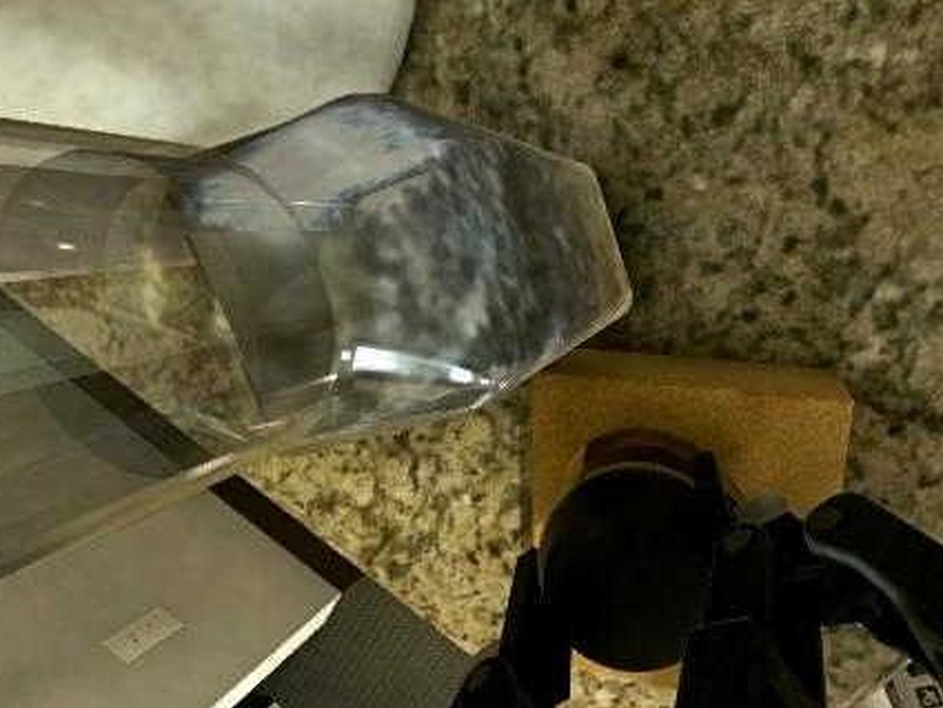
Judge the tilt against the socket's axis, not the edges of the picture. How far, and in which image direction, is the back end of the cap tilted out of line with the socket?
7° to the right
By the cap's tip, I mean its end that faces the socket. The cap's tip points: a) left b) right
a
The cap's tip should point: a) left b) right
b
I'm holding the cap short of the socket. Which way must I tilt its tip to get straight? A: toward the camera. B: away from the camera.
A
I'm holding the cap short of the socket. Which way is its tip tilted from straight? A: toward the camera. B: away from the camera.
B
